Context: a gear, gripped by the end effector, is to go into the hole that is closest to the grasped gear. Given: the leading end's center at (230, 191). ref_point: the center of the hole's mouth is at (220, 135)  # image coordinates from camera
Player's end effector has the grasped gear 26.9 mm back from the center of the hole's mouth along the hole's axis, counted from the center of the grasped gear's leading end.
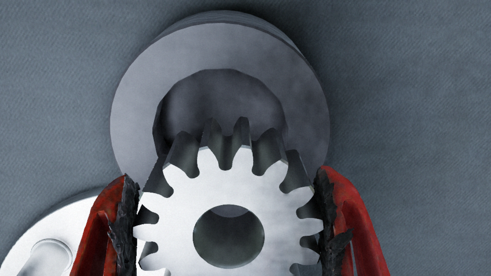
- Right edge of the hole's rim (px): (288, 139)
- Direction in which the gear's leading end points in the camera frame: [-0.02, -0.29, 0.96]
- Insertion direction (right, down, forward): [-0.02, -0.34, 0.94]
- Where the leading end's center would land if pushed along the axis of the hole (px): (231, 154)
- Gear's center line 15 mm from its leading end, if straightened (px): (229, 219)
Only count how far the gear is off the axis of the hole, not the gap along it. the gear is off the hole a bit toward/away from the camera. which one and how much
away, 6.3 mm
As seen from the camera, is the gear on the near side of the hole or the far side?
far
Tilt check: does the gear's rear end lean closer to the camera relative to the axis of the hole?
Yes
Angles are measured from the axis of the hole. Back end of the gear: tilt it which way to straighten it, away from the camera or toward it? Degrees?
Away from the camera, 3°
